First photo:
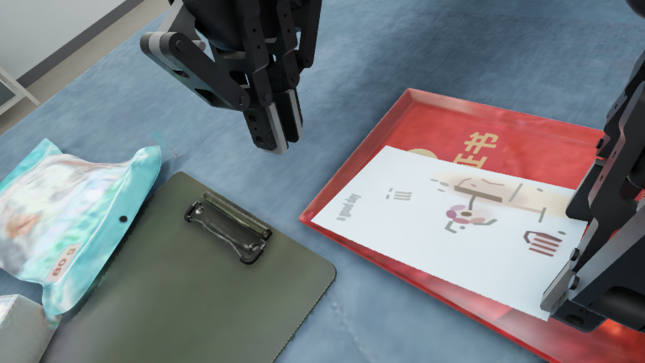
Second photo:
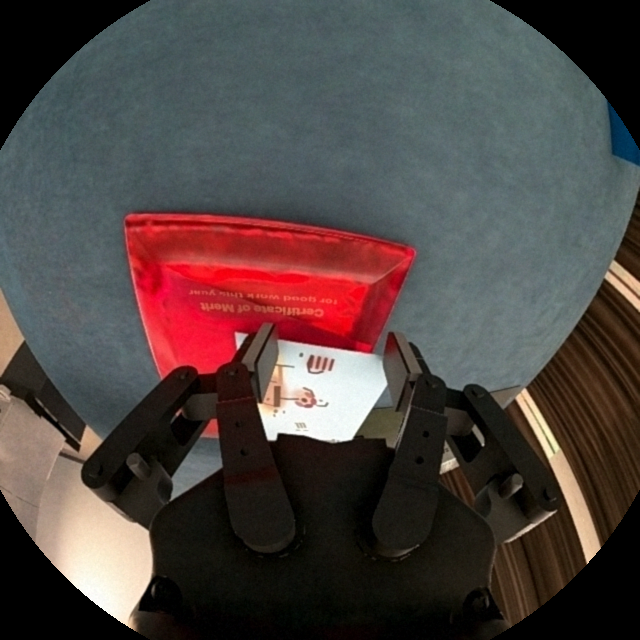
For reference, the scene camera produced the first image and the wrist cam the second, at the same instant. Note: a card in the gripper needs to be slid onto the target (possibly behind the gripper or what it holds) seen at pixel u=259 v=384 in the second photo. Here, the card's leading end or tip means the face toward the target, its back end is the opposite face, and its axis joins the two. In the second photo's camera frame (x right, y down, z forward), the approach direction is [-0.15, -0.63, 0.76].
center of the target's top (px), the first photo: [488, 189]
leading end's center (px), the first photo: [471, 220]
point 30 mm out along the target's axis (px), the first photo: [487, 159]
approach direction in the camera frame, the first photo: [0.33, 0.62, 0.72]
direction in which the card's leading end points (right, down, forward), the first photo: [0.25, 0.77, 0.59]
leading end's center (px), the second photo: [309, 396]
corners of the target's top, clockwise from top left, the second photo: [148, 253], [388, 276], [316, 437], [197, 434]
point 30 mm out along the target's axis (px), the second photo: [259, 420]
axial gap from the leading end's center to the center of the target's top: 15 mm
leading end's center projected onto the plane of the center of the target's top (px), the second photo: [306, 379]
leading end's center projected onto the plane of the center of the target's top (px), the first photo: [473, 233]
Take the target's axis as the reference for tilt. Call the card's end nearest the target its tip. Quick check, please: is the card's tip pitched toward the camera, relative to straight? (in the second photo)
Yes
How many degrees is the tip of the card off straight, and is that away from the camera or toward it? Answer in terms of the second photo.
2.8°, toward the camera
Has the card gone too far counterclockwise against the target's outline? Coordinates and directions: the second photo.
Yes
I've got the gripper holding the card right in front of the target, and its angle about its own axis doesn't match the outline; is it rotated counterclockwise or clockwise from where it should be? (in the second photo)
It's rotated 4.3° counterclockwise from where it should be.
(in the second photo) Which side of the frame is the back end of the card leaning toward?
Left
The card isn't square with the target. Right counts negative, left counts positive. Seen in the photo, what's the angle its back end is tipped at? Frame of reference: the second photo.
12.1°
